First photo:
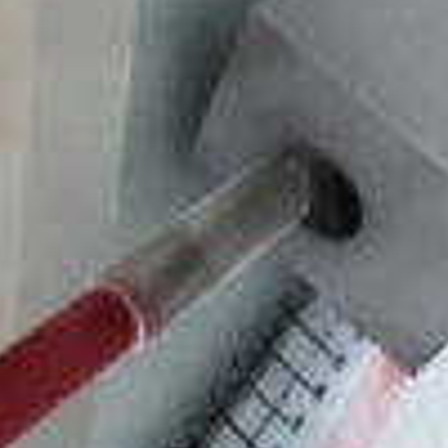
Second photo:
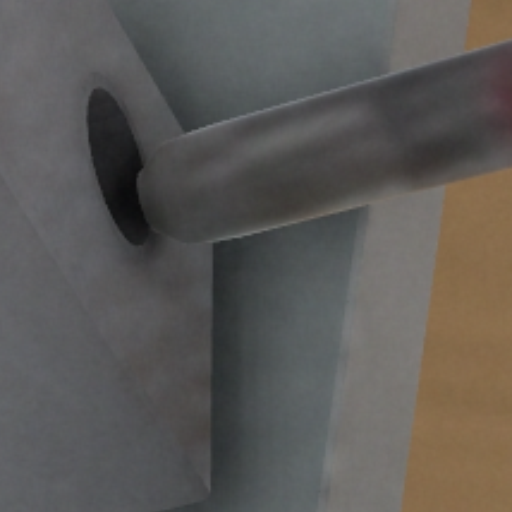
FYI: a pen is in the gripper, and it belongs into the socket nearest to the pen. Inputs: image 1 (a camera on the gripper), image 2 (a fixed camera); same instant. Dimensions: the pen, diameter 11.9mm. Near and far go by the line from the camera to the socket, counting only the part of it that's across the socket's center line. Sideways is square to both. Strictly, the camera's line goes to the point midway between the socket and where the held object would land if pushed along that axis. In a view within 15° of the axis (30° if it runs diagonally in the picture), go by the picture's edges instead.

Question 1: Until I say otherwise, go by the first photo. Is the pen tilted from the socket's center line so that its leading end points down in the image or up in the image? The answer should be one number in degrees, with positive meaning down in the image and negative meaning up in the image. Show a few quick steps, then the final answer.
Leading end at [298, 176]
50 mm back along its center line: [68, 351]
If it were straight, that would be at [70, 352]
The difference has a component of 2.3 px up in the image
At about 7.59 px/mm, that's 2.3 / 7.59 = 0.3 mm
Its rear end leans asin(0.3 / 50) = 0° that way
So: 0
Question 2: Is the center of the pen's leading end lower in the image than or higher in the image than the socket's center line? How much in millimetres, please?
Higher, 4.7 mm
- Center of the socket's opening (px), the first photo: [320, 197]
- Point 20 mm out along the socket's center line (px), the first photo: [239, 262]
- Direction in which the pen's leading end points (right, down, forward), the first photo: [0.74, -0.42, 0.53]
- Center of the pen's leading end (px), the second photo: [143, 203]
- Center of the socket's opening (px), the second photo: [118, 166]
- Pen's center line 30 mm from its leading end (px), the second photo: [434, 124]
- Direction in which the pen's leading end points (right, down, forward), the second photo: [-0.94, 0.26, 0.23]
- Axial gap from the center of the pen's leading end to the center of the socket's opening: 0.7 mm
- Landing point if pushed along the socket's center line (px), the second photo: [136, 204]
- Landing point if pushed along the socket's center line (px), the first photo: [300, 174]
